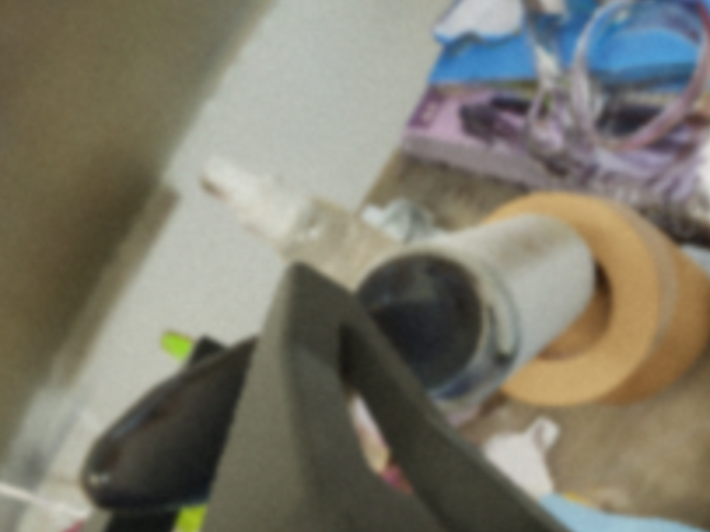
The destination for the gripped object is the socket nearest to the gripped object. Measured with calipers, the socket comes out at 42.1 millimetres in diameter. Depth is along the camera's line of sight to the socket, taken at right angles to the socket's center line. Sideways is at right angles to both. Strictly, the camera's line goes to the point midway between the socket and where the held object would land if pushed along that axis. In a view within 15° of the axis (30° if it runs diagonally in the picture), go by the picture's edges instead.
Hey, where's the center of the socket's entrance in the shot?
[551, 300]
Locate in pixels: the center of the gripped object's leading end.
[534, 274]
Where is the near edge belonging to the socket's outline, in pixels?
[610, 284]
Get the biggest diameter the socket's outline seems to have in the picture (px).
123 px
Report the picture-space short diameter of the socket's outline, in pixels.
119 px
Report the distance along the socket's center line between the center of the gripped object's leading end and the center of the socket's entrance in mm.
Hard to tell at this size: about 0 to 21 mm. A closer look would settle it.
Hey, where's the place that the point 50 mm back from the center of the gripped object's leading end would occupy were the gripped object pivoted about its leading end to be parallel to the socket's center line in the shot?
[480, 286]
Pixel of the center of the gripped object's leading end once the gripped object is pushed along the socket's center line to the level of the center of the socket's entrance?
[540, 273]
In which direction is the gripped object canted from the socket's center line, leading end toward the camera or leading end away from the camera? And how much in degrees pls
away, 2.5°
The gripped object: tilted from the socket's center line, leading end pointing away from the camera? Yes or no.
yes
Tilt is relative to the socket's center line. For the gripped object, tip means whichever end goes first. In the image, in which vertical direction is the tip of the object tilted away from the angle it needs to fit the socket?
Up
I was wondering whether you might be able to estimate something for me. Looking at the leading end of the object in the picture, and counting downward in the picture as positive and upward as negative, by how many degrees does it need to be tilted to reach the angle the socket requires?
+5.1°
